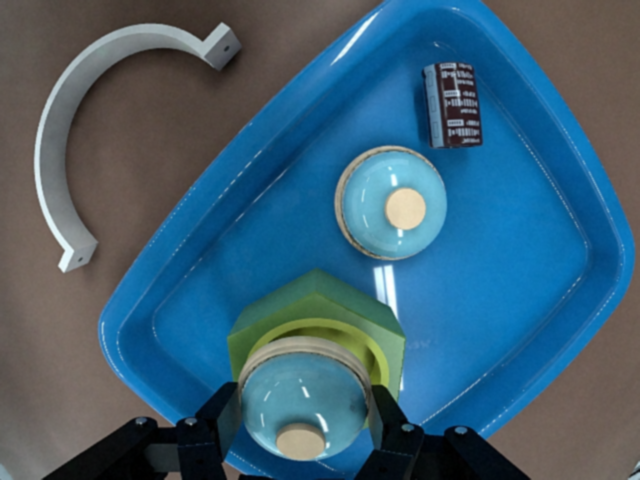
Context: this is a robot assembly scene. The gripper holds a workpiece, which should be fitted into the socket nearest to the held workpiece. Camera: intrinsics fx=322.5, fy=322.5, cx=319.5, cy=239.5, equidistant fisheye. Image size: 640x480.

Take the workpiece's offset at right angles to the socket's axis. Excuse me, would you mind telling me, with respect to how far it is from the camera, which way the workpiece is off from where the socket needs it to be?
Too near the camera

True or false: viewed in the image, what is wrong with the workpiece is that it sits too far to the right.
False

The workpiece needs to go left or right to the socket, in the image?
Right
